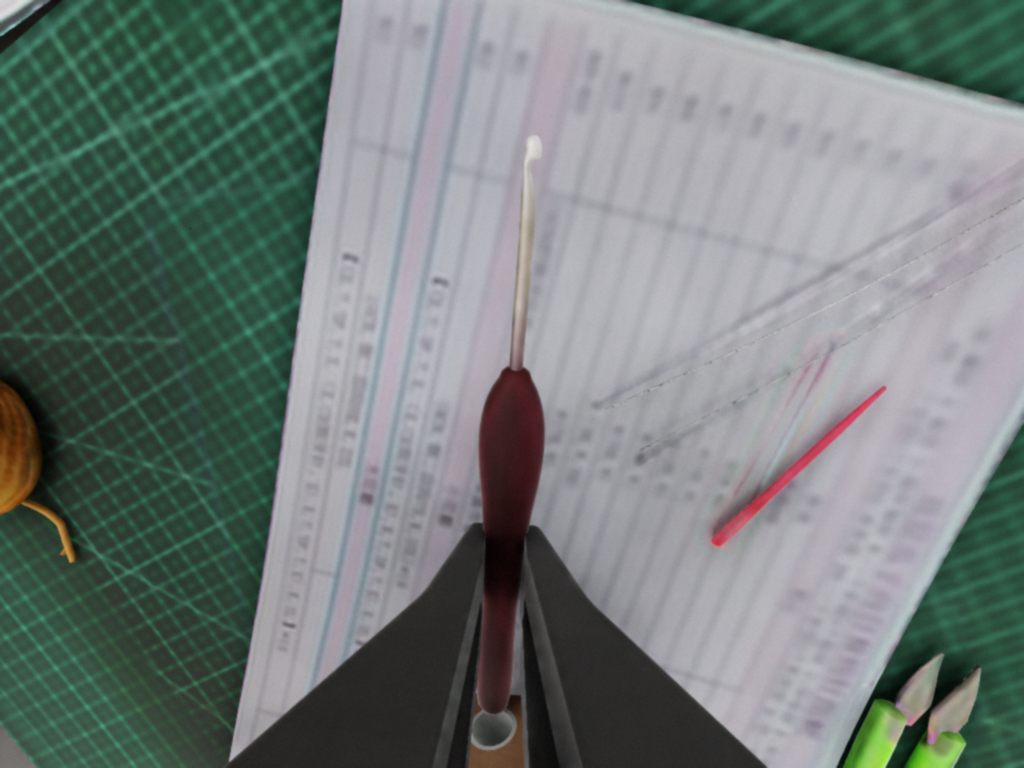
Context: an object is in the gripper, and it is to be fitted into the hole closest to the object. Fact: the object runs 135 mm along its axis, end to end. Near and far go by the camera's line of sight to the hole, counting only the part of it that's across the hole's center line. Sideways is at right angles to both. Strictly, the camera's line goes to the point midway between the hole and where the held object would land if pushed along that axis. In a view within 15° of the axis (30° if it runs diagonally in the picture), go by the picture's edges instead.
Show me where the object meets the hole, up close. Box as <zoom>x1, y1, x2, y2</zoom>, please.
<zoom>410, 620, 550, 760</zoom>
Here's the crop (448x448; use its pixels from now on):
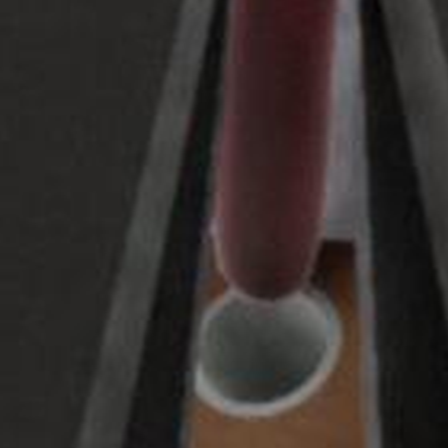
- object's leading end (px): (264, 277)
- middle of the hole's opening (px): (263, 344)
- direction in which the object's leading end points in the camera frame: [-0.06, 0.86, 0.50]
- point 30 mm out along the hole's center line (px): (139, 114)

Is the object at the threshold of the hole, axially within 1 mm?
yes
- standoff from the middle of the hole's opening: 0.9 mm
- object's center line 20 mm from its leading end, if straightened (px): (187, 129)

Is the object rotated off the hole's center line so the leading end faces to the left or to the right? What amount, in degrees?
left, 16 degrees

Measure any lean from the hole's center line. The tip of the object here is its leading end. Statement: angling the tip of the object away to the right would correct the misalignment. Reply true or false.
true

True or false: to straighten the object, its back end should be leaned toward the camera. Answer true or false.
false

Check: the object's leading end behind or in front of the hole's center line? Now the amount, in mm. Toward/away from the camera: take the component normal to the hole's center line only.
behind, 4.0 mm

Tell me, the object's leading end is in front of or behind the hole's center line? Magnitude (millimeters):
behind, 4.0 mm
